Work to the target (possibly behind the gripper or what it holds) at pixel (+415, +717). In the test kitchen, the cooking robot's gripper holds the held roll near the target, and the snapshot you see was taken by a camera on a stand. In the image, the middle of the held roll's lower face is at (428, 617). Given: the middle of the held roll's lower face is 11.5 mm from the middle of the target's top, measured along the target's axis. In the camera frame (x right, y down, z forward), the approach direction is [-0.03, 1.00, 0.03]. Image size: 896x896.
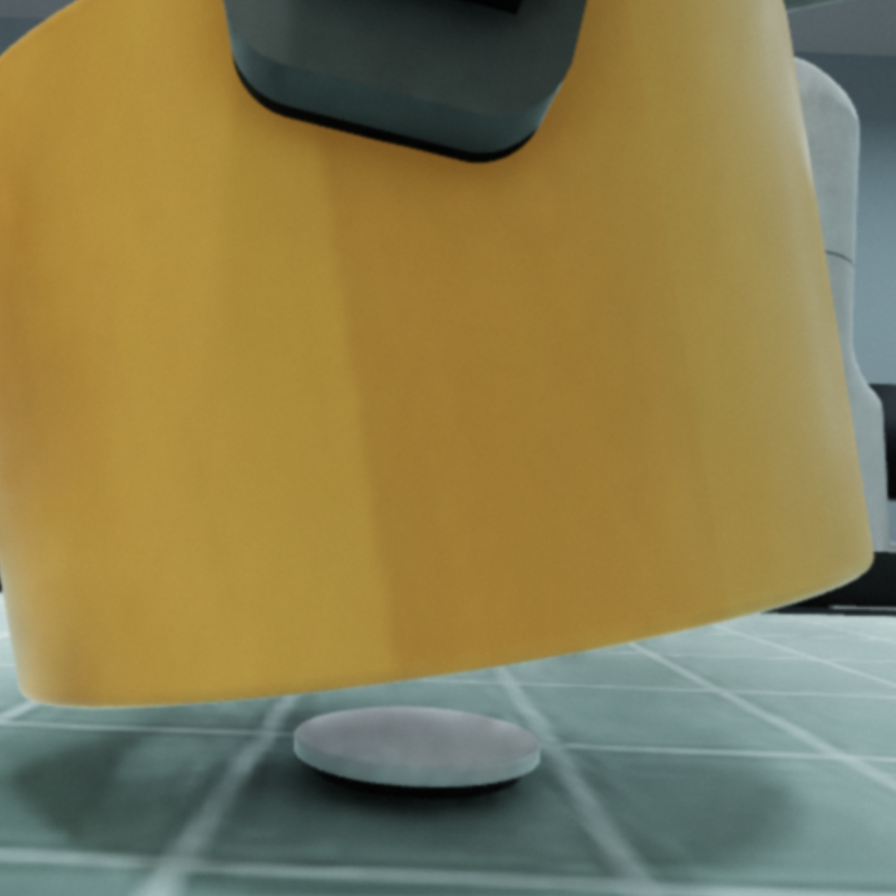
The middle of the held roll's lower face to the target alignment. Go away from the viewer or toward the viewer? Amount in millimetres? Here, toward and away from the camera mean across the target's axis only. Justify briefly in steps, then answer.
Leading end at (428, 617), target at (415, 717)
Gap along the axis ≈ 11.5 mm
Pushed straight on, it lands at (425, 711)
Its miss has a component of 6.5 px away from the viewer
Scale that way ≈ 1.77 px/mm
Offset = 6.5 / 1.77 = 3.7 mm
Final answer: toward, 3.7 mm

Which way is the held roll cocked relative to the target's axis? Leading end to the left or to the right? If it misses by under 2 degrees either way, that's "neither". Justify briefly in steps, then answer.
Leading end at (428, 617)
50 mm back along its center line: (362, 212)
If it were straight, that would be at (439, 203)
The difference has a component of 77.4 px to the left
At about 8.27 px/mm, that's 77.4 / 8.27 = 9.4 mm
Its top leans asin(9.4 / 50) = 11° that way, so its leading end points to the right
Final answer: right

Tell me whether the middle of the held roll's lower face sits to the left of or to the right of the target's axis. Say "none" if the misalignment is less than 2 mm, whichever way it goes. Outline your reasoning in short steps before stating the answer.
Leading end at (428, 617), target at (415, 717)
Gap along the axis ≈ 11.5 mm
Pushed straight on, it lands at (425, 711)
Its miss has a component of 9.9 px to the right
Scale that way ≈ 8.35 px/mm
Offset = 9.9 / 8.35 = 1.2 mm
Final answer: none

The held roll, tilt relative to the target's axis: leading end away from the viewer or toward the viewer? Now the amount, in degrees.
0 degrees

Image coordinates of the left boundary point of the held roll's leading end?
(59, 674)

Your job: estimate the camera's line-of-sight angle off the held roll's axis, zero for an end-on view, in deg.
85 degrees

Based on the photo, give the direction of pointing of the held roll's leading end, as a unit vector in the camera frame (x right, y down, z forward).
[0.16, 0.99, 0.00]
